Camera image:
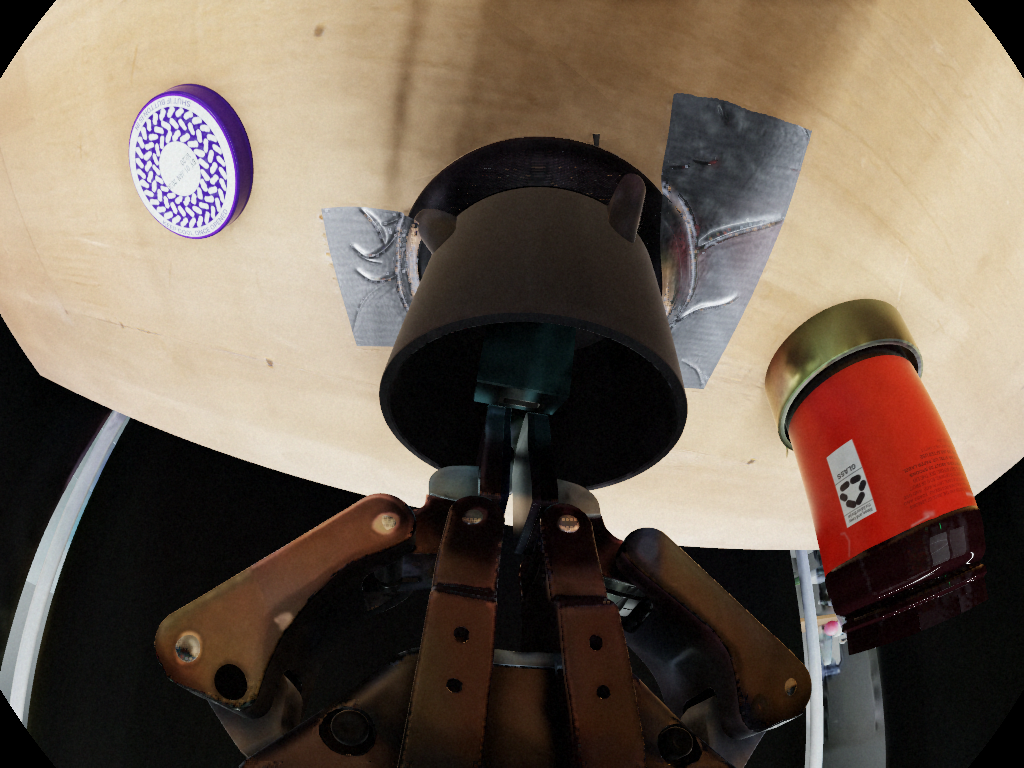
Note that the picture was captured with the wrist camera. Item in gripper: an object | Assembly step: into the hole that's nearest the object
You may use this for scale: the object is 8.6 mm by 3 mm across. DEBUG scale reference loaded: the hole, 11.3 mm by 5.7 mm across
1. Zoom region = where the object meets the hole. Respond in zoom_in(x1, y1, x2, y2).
zoom_in(460, 360, 560, 460)
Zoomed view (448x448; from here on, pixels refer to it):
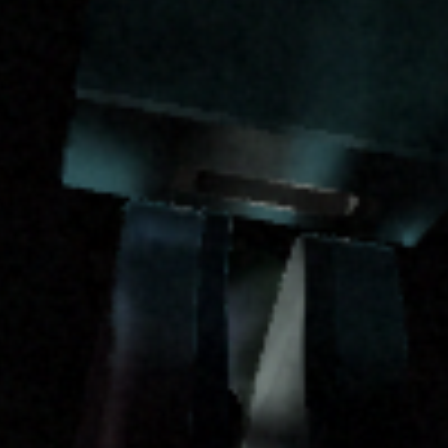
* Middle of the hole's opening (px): (274, 194)
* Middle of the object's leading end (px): (238, 240)
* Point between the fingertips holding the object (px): (230, 333)
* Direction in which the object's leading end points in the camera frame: [0.13, -0.94, 0.32]
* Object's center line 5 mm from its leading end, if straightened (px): (229, 305)
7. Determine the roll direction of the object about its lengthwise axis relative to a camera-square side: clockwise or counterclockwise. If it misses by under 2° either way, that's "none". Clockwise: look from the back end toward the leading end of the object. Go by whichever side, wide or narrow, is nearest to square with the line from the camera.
Counterclockwise
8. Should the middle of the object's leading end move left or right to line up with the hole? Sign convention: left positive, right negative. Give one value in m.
-0.002
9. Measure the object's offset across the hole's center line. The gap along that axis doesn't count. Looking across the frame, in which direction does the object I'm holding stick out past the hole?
To the left.
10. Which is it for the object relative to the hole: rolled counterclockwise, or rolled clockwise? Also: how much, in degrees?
Counterclockwise, 11.2°
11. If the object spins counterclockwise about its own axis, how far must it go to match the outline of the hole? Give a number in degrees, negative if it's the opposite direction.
-11.2
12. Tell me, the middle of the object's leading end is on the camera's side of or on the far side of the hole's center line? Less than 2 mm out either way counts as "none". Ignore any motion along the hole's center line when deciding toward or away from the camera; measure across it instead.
Far side
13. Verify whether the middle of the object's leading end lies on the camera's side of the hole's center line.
No
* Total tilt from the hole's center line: 0.8°
